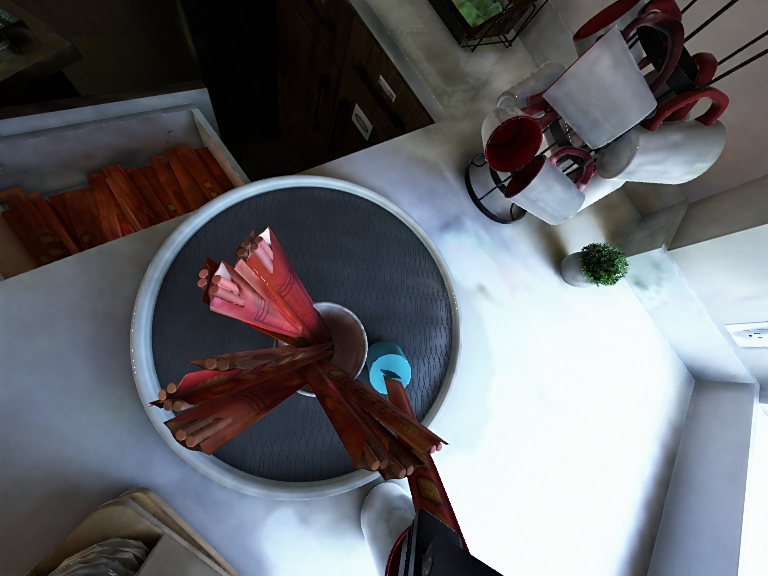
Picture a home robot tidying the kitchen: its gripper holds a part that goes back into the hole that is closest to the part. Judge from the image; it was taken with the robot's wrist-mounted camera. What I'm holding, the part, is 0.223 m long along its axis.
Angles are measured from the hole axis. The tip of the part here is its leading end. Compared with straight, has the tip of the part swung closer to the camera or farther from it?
farther
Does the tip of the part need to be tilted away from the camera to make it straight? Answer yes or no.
no
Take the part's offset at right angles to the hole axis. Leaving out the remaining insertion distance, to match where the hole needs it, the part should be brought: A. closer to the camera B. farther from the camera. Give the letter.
A
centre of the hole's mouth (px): (390, 374)
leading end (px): (391, 378)
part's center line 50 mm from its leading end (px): (397, 395)
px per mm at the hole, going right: 0.8
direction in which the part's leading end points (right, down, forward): [-0.09, -0.02, 1.00]
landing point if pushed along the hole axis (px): (391, 377)
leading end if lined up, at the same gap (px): (390, 374)
